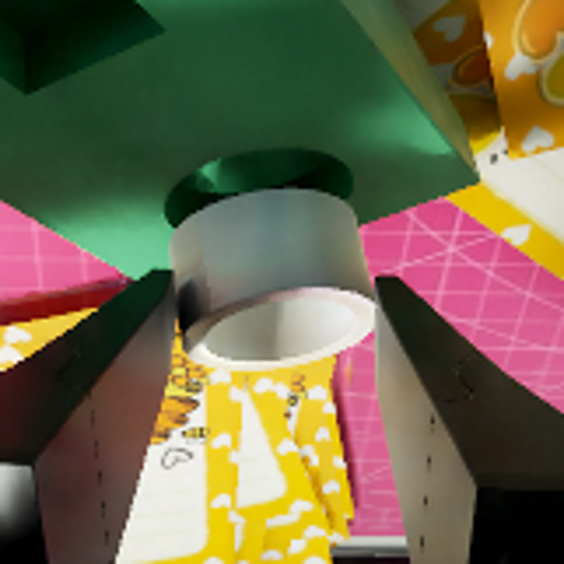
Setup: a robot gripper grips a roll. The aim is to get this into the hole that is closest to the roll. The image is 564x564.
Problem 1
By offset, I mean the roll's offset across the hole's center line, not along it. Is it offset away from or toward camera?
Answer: Away
